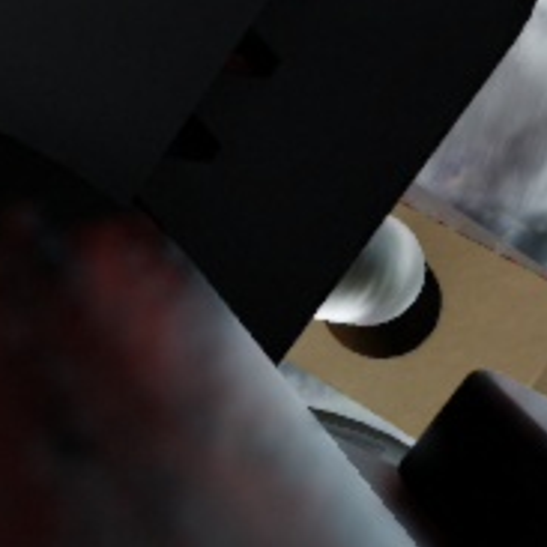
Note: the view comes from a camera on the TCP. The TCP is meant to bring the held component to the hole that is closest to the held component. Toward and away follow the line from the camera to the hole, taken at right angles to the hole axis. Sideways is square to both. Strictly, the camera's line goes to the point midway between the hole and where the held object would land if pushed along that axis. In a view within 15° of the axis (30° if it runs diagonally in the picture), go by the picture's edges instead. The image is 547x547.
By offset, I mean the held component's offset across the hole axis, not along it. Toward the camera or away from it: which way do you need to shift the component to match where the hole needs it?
Away

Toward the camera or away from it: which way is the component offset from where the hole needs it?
Toward

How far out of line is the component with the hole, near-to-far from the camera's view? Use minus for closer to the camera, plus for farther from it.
-2.8 mm

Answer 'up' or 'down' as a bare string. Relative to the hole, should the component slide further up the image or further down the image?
down

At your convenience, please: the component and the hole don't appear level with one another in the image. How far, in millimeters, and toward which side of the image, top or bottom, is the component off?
Toward the top, 4.4 mm

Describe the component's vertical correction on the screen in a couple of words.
Move it down
